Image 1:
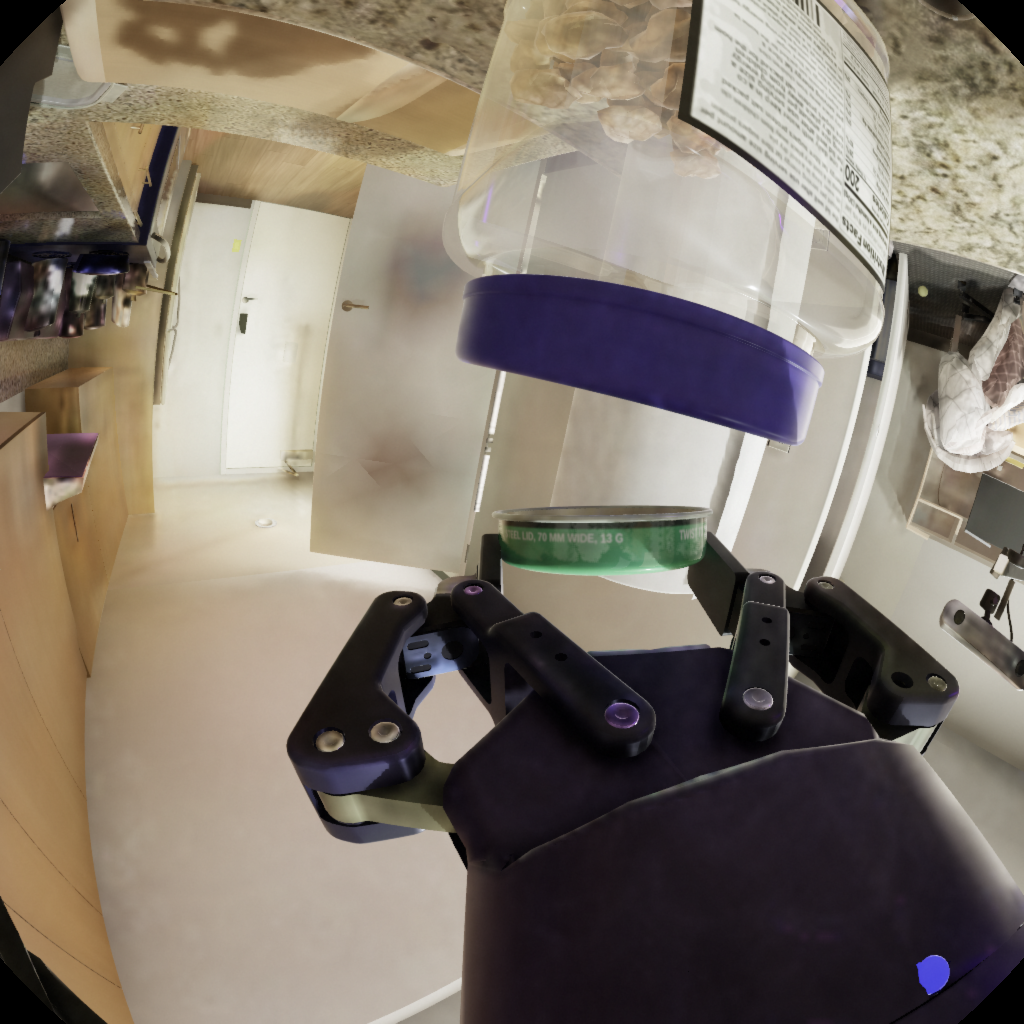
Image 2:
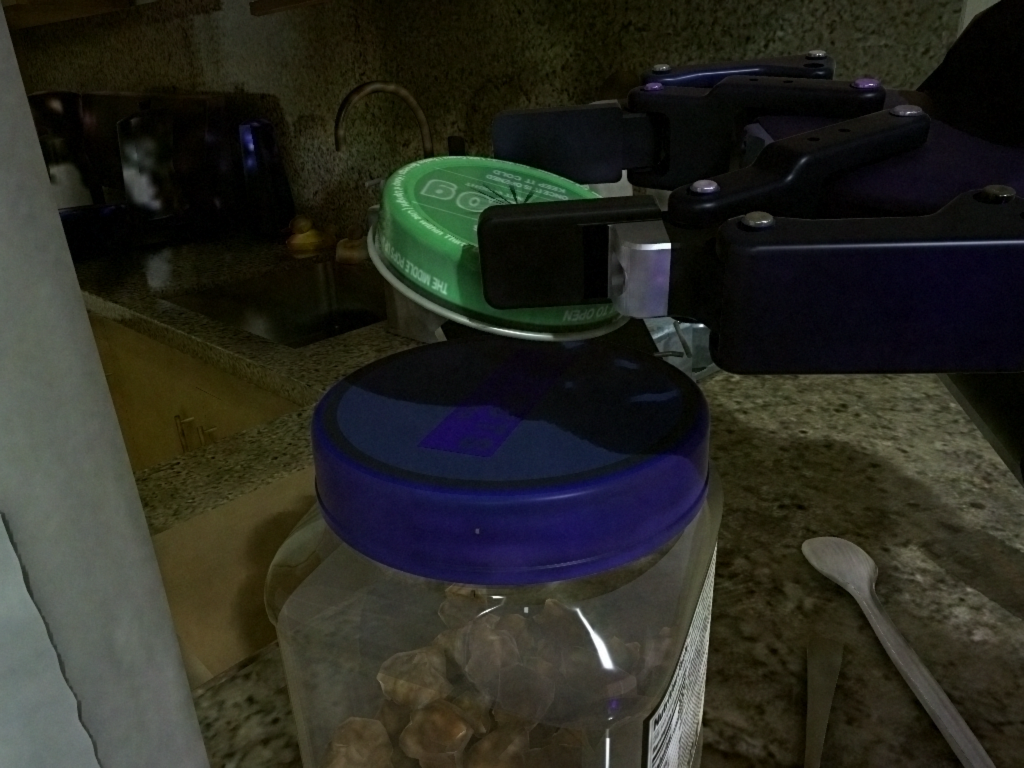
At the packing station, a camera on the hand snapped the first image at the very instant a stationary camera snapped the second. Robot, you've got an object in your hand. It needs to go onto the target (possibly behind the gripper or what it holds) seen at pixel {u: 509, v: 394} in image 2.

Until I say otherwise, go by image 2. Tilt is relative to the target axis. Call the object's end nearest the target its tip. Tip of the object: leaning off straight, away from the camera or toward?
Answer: Away
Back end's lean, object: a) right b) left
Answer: a
